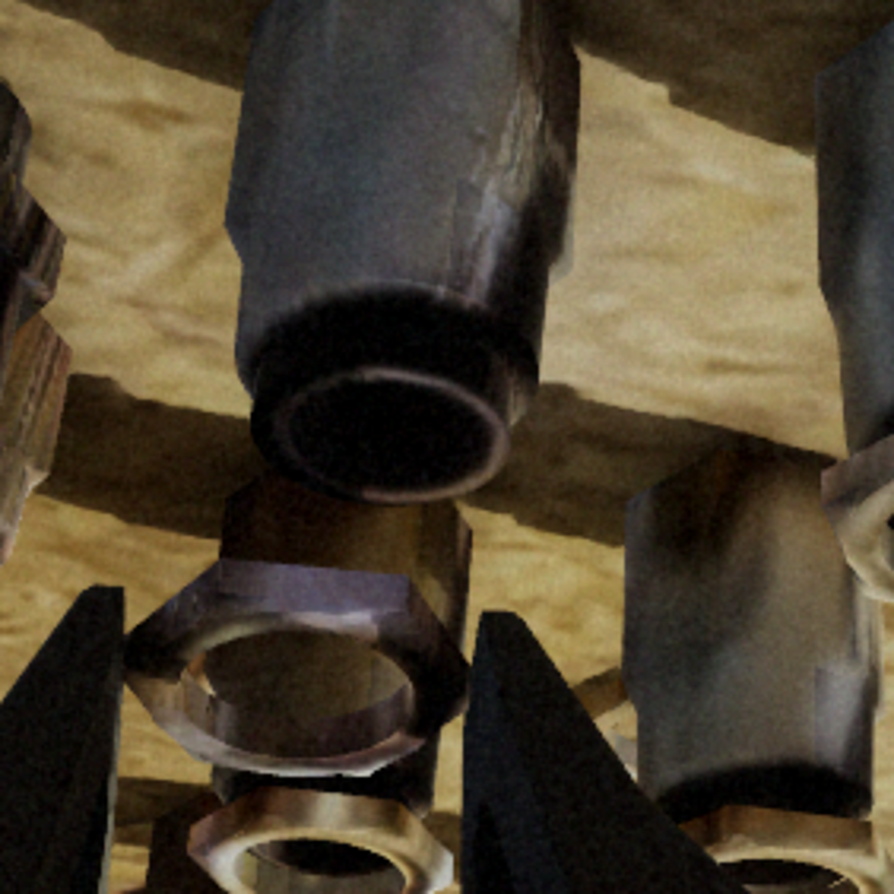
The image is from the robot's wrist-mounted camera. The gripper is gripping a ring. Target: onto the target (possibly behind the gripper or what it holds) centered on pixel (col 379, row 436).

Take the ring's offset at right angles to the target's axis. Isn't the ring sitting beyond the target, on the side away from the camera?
Yes
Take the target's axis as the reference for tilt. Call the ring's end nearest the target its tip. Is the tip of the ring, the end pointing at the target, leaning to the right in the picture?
No
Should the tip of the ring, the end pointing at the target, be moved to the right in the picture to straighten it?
Yes
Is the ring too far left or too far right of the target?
left
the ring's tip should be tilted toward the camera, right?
yes
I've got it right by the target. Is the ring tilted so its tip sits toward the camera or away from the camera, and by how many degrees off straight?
Tip away from the camera, 5.1°
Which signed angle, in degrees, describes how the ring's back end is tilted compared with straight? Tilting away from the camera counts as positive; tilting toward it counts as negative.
-5.1°
